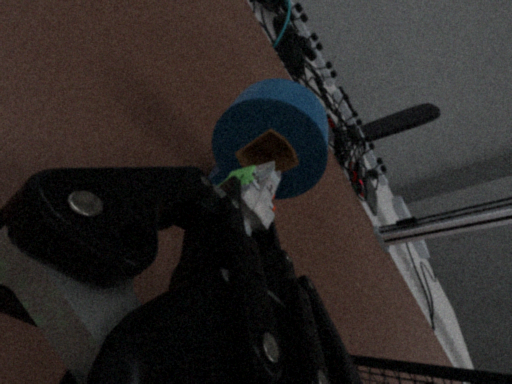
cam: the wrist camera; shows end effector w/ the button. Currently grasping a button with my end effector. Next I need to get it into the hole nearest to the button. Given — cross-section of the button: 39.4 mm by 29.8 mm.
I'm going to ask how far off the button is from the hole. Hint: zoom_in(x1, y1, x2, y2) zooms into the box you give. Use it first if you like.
zoom_in(210, 110, 330, 230)
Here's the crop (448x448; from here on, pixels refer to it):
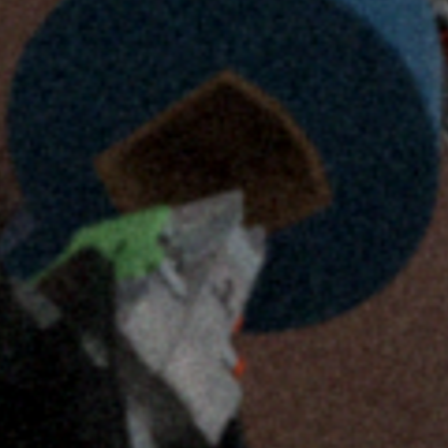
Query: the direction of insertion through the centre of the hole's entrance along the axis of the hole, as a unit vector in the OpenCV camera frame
[0.25, -0.67, 0.69]
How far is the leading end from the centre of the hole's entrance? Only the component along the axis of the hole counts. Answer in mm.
9 mm
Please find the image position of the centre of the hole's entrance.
(209, 181)
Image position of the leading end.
(188, 225)
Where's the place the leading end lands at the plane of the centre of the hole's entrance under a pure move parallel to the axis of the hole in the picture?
(197, 201)
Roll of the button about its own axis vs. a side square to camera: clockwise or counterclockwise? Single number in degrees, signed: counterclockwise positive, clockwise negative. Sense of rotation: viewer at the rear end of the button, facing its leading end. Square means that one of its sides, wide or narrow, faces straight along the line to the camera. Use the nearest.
-36.0
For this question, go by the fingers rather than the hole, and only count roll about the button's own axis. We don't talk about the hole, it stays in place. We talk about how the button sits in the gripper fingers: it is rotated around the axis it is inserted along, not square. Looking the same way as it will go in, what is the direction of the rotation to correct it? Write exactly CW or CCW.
CCW
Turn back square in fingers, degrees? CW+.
-7.4°
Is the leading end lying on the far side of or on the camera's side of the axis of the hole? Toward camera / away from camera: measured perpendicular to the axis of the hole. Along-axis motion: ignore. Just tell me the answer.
far side
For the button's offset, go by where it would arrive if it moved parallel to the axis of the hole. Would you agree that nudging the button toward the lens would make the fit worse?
No
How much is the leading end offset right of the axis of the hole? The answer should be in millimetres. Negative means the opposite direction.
-1
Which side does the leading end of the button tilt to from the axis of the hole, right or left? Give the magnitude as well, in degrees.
right, 5.3 degrees
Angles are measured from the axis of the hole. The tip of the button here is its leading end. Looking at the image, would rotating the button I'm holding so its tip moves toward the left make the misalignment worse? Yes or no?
No
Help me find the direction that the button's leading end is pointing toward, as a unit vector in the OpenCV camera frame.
[0.36, -0.70, 0.61]
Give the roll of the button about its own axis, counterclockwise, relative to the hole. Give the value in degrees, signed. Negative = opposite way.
-8.8
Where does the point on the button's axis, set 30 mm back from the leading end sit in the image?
(132, 327)
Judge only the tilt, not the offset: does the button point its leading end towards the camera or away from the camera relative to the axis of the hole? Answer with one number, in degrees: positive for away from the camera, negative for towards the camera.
-5.9
